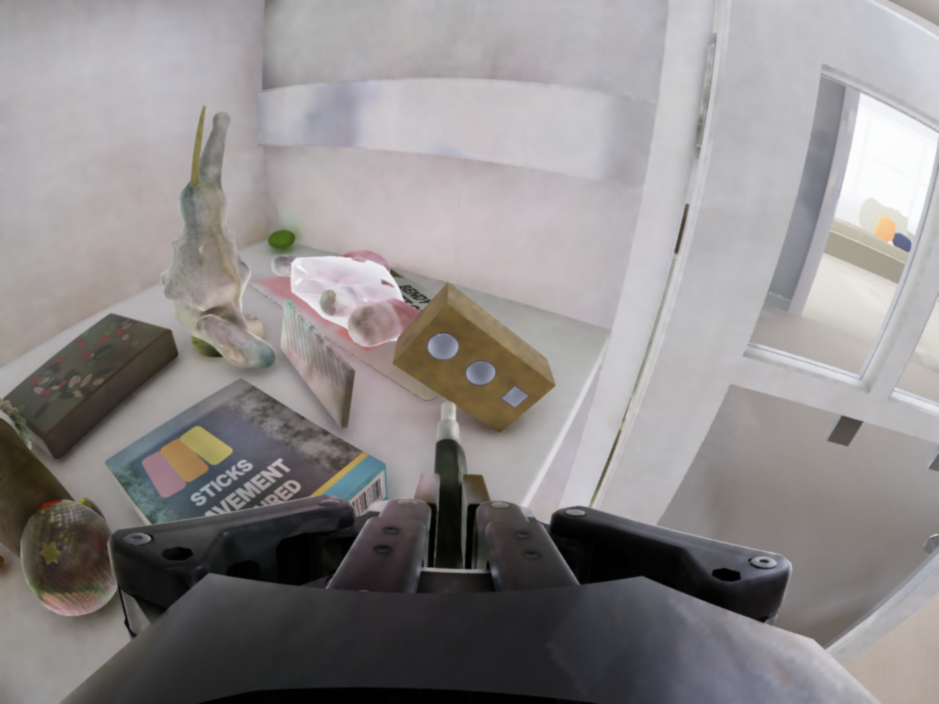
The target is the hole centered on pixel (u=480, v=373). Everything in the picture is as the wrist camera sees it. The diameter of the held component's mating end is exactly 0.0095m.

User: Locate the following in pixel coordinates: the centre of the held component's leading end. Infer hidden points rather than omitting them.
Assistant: (448, 405)
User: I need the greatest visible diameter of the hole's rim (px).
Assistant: 29 px
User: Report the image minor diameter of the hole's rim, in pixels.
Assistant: 23 px
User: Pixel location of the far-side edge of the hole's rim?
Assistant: (481, 384)
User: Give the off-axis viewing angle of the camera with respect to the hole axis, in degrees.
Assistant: 35°
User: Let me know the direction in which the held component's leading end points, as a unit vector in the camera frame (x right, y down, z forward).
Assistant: [-0.03, -0.64, 0.77]
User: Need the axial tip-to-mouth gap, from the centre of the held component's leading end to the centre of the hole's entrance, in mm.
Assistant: 23.3 mm
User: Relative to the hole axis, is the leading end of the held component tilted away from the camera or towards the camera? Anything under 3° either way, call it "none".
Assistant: Towards
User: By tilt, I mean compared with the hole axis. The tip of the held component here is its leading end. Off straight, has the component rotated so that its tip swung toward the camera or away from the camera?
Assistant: Toward the camera
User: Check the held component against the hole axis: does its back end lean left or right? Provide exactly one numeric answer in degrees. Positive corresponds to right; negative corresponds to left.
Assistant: -1
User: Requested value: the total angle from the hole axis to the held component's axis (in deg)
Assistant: 7°
